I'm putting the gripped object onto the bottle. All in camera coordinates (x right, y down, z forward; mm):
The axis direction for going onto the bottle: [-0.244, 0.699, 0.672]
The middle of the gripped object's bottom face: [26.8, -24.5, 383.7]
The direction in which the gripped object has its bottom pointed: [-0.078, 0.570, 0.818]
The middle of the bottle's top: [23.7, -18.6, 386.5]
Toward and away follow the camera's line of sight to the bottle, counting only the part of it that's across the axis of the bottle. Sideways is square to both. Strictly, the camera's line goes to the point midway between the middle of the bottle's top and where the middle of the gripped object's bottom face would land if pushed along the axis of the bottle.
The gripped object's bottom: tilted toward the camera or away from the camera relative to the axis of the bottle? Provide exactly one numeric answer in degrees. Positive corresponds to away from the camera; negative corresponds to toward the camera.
14
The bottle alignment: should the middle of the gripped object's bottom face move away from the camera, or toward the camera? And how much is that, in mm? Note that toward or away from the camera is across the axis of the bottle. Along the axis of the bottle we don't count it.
Toward, 2.3 mm
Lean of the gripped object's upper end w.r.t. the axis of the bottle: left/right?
Left
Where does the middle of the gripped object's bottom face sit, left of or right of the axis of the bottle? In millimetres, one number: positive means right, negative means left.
0.9
